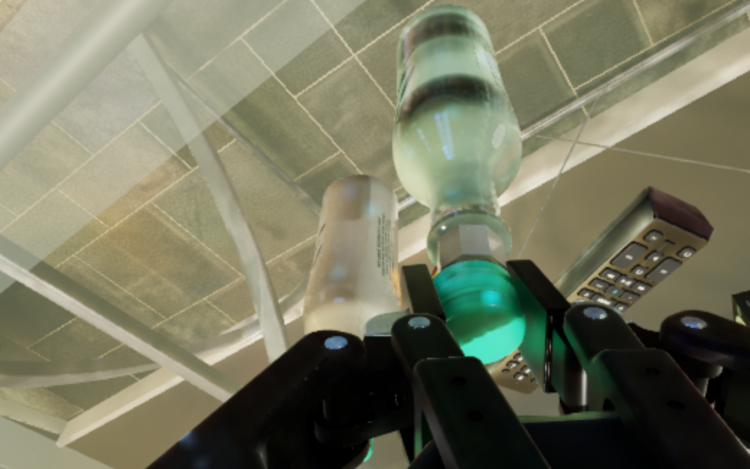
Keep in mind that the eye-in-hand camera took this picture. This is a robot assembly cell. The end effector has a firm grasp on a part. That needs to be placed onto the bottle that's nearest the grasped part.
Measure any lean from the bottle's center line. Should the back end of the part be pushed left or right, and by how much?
Left, 5°
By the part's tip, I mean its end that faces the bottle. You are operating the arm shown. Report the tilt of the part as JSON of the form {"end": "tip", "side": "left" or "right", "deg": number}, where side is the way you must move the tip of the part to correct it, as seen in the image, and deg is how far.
{"end": "tip", "side": "right", "deg": 5}
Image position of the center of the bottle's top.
(473, 278)
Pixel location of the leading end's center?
(468, 292)
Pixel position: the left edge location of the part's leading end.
(424, 300)
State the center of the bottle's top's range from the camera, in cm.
16.8 cm
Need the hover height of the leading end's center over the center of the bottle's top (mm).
5.1 mm
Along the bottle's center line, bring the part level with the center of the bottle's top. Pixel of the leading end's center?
(467, 280)
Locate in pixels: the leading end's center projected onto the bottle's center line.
(474, 291)
